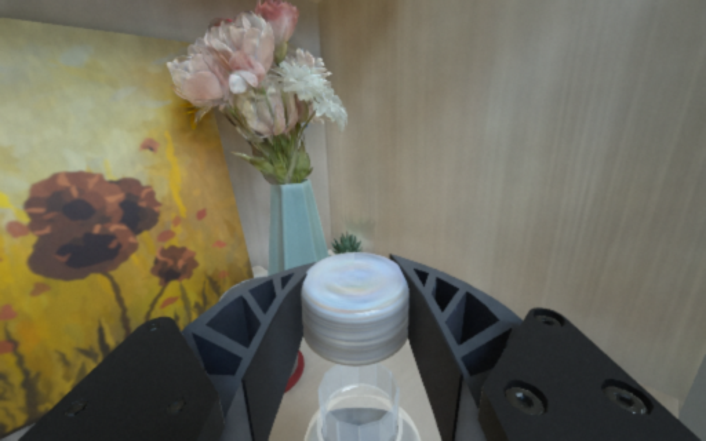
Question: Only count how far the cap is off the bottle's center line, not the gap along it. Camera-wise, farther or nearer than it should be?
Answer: Nearer
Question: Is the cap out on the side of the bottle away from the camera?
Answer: No
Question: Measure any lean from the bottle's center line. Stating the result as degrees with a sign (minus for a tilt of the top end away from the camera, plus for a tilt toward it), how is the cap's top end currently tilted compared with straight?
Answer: +4°
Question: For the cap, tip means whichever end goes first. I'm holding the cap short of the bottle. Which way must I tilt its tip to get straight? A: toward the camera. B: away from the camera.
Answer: A
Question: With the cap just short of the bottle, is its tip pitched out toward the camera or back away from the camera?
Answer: Back away from the camera
